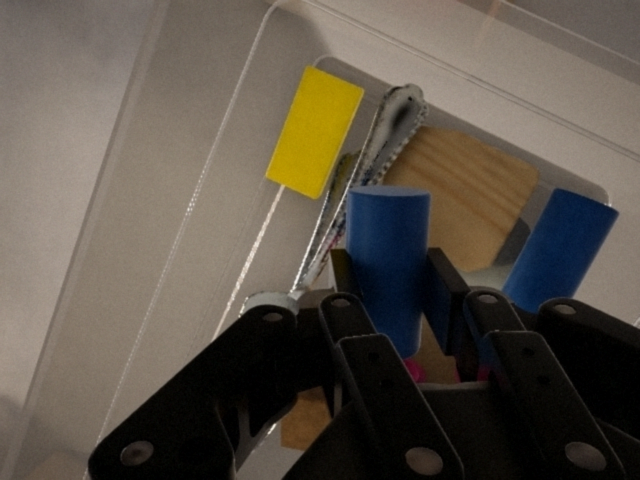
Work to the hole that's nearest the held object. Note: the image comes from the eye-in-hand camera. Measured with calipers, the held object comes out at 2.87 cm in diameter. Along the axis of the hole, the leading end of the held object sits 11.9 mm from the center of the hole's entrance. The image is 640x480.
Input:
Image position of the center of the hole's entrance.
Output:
(378, 370)

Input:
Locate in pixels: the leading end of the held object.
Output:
(380, 344)

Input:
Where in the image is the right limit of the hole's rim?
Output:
(418, 374)

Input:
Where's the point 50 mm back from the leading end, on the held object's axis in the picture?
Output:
(387, 212)

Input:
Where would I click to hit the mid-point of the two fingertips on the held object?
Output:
(382, 273)

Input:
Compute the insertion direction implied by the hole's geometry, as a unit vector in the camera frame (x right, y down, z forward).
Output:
[-0.03, 0.97, 0.22]

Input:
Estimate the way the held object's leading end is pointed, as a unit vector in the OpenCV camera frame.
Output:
[-0.02, 0.97, 0.24]

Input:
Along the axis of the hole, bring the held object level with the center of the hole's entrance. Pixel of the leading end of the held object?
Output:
(378, 373)

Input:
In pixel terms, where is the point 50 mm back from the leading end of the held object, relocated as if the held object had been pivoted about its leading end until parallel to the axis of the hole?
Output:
(388, 211)

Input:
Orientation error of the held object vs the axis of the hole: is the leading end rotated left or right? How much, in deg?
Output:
0°

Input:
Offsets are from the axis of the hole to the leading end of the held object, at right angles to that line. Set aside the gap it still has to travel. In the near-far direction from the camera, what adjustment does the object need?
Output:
Move it farther from the camera.

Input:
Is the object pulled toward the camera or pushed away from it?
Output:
pulled

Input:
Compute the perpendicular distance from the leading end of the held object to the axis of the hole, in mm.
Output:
2 mm
